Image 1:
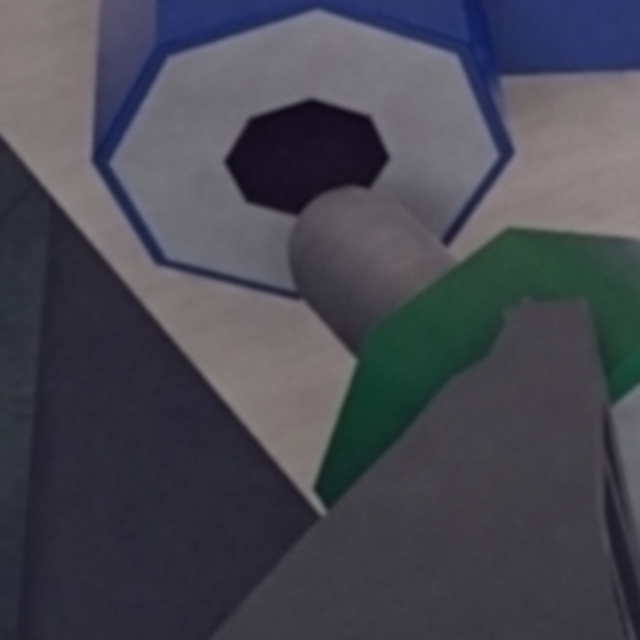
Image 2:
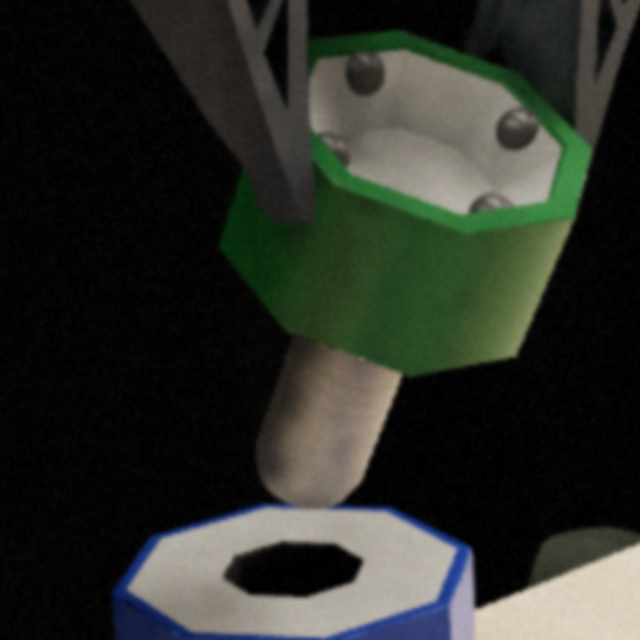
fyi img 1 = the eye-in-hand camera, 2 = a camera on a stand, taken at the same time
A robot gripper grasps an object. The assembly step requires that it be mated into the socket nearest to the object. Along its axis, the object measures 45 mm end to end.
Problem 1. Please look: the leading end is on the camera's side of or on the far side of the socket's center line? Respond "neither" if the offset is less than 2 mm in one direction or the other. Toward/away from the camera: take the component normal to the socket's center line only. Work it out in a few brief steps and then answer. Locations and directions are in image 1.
Image 1: leading end at [336, 235], socket at [307, 159]
Image 2: leading end at [302, 479], socket at [293, 568]
Let g be the gap along the axis, d the offset away from image 1's camera, and s the offset to the right in image 1
s ≈ 2.0 mm
In image 1 it looks 6.8 mm out along the axis: 0.7 g + 0.71 d - 0.01 s = 6.8
In image 2 it looks 9.2 mm out along the axis: 0.92 g - 0.1 d - 0.39 s = 9.2
Solving: g = 10.7 mm, d = -1.0 mm
=> neither
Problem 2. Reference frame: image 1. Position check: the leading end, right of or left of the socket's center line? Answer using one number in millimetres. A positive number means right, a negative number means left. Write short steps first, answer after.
Leading end at [336, 235], socket at [307, 159]
Gap along the axis ≈ 10.8 mm
Pushed straight in, it lands at [328, 149]
Its miss has a component of 22.0 px right
Scale that way ≈ 10.96 px/mm
Offset = 22.0 / 10.96 = 2.0 mm
=> +2.0
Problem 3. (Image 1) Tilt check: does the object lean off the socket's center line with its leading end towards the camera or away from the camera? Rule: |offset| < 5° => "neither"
Away
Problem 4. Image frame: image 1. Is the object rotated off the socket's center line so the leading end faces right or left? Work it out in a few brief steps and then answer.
Leading end at [336, 235]
20 mm back along its center line: [451, 355]
If it were straight, that would be at [353, 423]
The difference has a component of 103.2 px right
At about 12.79 px/mm, that's 103.2 / 12.79 = 8.1 mm
Its rear end leans asin(8.1 / 20) = 24° that way, so its leading end points left
=> Left
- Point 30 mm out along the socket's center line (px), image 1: [328, 427]
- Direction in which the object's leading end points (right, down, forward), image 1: [-0.52, -0.33, 0.79]
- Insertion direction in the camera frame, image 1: [-0.13, -0.59, 0.79]
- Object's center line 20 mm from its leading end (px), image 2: [356, 332]
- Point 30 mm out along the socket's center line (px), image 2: [275, 298]
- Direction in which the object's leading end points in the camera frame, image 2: [-0.26, 0.72, 0.64]
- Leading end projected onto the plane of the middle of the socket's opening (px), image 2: [308, 573]
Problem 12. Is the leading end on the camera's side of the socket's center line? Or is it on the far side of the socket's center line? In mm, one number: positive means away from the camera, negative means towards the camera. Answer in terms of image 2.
-1.7
